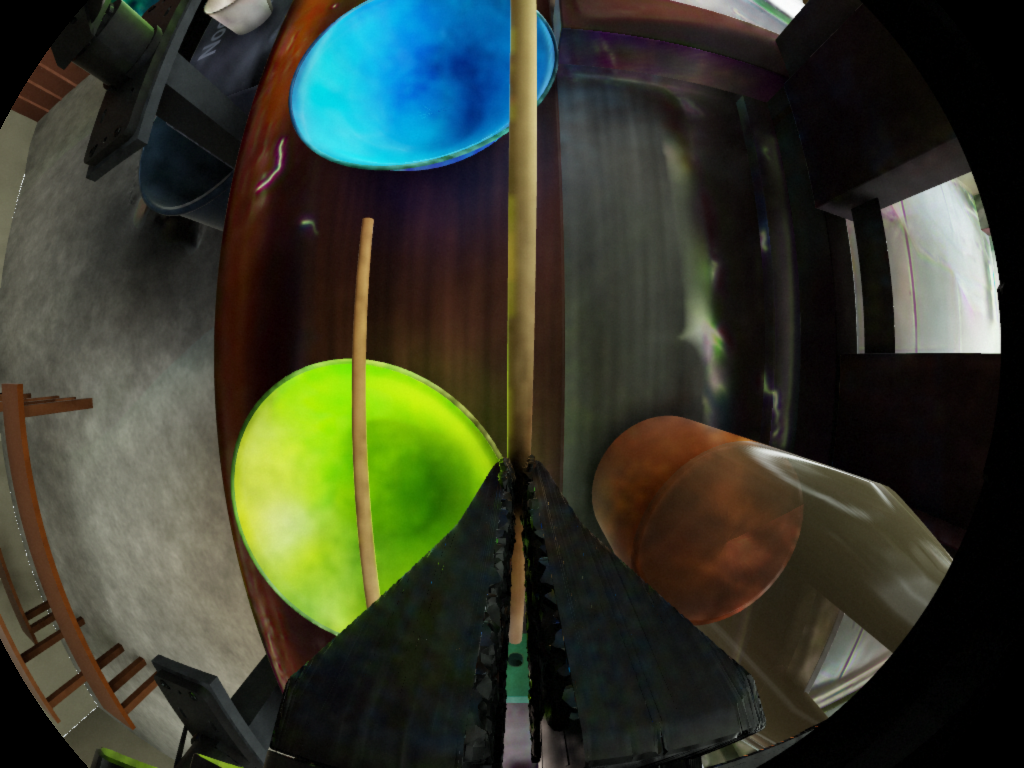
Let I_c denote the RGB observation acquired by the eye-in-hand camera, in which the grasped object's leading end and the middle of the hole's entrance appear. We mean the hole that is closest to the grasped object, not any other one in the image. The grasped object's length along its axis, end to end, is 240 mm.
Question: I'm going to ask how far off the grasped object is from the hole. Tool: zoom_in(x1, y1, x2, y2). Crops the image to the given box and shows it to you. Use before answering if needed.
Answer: zoom_in(470, 590, 570, 690)
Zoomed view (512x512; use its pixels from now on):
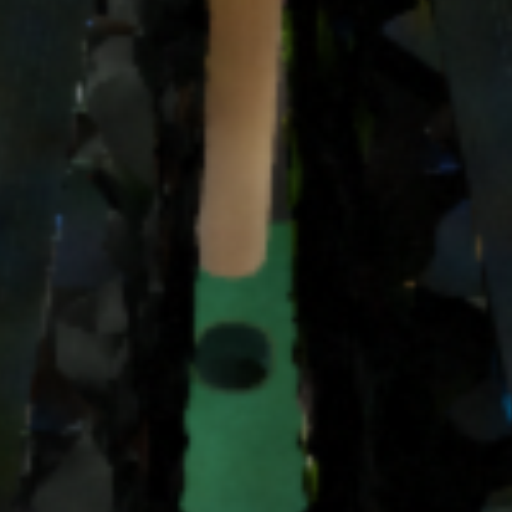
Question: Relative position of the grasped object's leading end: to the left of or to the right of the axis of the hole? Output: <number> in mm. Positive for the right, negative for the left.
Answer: -0.4
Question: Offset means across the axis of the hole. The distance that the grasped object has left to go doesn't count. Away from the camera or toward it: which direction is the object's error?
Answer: Away from the camera.
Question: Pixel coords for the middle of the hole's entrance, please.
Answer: [233, 356]
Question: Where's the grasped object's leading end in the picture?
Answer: [230, 246]
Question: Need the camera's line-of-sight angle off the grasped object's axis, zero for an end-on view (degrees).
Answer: 21.9°
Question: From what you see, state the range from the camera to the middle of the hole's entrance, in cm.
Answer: 21.1 cm
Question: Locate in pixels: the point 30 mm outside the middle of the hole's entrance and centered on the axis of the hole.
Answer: [235, 248]
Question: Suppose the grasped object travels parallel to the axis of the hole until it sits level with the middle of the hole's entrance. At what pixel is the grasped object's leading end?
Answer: [229, 321]
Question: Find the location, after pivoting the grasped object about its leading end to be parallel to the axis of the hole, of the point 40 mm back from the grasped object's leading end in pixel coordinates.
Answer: [233, 50]
